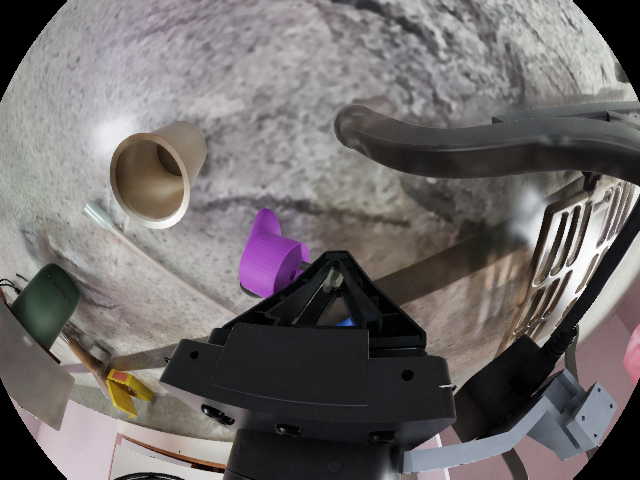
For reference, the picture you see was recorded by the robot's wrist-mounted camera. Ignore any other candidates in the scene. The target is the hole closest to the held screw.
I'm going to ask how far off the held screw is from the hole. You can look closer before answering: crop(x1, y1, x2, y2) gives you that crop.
crop(260, 220, 360, 320)
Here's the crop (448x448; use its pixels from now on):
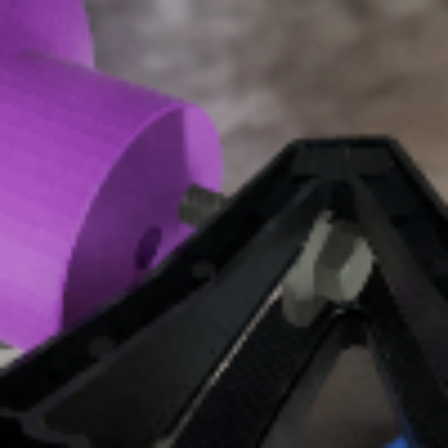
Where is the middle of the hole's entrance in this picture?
[148, 247]
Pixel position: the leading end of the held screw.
[185, 201]
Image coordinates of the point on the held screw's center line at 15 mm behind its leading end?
[279, 238]
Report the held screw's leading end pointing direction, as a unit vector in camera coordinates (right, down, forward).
[-0.85, -0.27, 0.45]
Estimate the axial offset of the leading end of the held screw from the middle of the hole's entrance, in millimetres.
3 mm
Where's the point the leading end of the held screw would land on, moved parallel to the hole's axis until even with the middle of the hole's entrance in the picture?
[168, 195]
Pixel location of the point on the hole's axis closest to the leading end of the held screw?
[165, 254]
